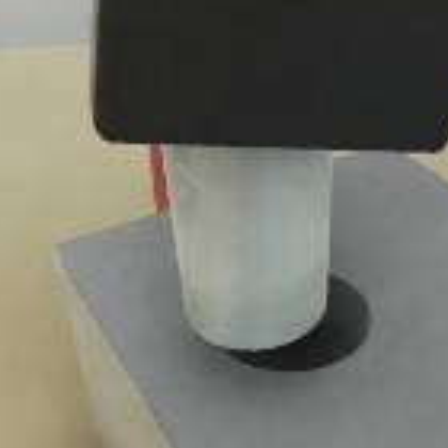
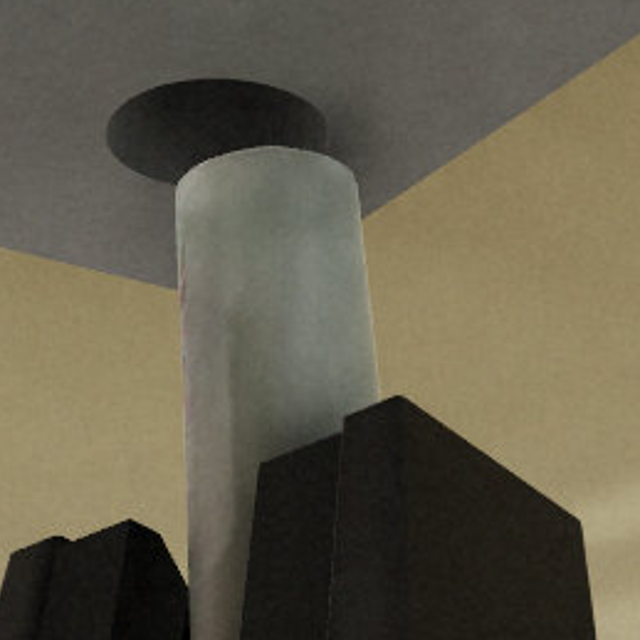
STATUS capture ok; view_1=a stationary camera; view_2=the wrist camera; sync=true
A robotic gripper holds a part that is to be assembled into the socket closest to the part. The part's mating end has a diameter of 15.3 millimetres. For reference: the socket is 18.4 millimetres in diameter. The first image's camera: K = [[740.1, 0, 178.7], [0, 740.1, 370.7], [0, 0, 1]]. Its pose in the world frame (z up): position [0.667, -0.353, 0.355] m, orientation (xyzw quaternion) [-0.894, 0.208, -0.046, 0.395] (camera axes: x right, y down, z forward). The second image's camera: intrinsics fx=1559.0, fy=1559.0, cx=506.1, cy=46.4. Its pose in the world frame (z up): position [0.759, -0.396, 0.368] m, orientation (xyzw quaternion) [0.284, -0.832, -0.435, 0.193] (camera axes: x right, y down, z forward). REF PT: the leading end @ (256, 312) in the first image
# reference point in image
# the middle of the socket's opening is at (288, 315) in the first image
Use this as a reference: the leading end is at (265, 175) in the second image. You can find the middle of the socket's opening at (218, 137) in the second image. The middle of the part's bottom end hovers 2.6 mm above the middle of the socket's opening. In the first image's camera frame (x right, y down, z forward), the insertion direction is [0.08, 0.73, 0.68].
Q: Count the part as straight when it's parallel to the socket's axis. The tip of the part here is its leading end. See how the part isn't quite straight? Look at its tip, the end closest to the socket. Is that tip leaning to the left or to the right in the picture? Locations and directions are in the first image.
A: Right

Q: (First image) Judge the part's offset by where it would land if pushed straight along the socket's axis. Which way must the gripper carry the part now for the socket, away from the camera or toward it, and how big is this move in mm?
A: Away from the camera, 2.6 mm.

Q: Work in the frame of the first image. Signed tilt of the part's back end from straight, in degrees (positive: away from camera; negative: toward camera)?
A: -3°

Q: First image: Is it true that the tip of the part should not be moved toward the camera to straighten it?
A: No
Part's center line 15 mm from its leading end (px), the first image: (248, 192)
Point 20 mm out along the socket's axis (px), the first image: (291, 149)
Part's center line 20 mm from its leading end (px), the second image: (279, 403)
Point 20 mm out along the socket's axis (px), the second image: (211, 363)
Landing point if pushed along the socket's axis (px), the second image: (266, 148)
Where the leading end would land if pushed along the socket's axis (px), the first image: (256, 330)
